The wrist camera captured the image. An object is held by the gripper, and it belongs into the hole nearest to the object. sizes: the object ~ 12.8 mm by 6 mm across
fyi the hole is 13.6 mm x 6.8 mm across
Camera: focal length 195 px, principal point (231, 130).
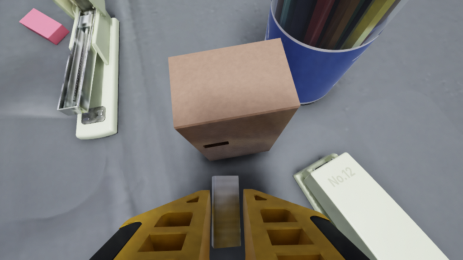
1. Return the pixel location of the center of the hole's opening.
(216, 144)
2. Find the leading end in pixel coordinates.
(225, 176)
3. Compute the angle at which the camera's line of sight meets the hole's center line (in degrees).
76°
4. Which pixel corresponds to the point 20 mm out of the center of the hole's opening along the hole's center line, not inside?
(221, 182)
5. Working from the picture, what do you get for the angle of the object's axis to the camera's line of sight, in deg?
86°
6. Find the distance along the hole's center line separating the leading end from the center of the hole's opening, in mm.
17 mm
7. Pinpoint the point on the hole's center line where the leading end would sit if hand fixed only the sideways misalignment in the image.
(220, 176)
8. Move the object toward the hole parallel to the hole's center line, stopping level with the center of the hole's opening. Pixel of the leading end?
(220, 144)
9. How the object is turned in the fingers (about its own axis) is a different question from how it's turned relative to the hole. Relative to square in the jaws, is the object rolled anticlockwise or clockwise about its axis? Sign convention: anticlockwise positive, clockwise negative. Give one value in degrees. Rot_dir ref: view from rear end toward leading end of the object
-12
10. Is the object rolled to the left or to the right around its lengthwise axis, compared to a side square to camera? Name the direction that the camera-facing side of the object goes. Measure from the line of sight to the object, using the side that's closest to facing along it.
right
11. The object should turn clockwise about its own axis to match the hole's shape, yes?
no
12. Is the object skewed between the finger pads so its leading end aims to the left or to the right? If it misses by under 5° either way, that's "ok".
ok
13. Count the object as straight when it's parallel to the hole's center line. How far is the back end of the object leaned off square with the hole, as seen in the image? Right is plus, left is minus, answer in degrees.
-8°
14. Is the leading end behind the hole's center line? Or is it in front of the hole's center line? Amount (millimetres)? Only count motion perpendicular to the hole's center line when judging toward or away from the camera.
Unclear from this view: probably between 1 mm in front and 9 mm behind. I'd look again from closer, or from another side.
